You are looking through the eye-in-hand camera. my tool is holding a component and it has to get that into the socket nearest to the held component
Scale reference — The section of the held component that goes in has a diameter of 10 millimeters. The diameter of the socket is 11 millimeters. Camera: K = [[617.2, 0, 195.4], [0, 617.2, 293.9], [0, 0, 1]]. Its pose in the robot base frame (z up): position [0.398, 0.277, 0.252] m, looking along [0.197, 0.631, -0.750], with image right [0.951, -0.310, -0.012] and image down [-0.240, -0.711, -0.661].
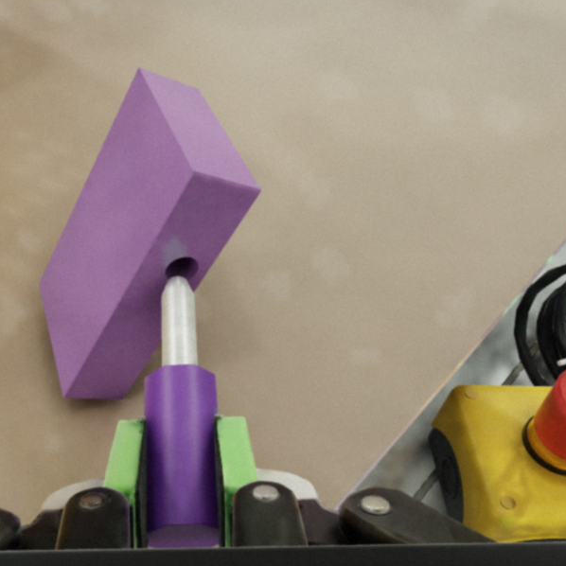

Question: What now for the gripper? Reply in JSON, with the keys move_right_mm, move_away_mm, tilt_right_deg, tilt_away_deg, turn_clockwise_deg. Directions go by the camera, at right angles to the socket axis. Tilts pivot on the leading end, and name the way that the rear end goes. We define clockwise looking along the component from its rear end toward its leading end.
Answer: {"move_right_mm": 2.7, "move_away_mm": -1.0, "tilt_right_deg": 16, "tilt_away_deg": 2, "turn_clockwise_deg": 0}

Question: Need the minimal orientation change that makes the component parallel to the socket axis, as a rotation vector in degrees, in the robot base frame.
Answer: [-2, 0, 16]

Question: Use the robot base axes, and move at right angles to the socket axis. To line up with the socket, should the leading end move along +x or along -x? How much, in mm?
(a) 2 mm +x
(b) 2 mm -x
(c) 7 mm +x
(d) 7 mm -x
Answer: a

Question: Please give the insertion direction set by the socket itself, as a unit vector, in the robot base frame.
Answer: [0.00, 1.00, 0.00]

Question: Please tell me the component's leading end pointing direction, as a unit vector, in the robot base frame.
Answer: [0.27, 0.96, 0.04]
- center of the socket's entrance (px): [181, 270]
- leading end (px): [177, 281]
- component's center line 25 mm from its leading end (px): [179, 348]
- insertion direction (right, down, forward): [-0.31, -0.71, 0.63]
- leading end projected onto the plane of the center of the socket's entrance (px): [174, 275]
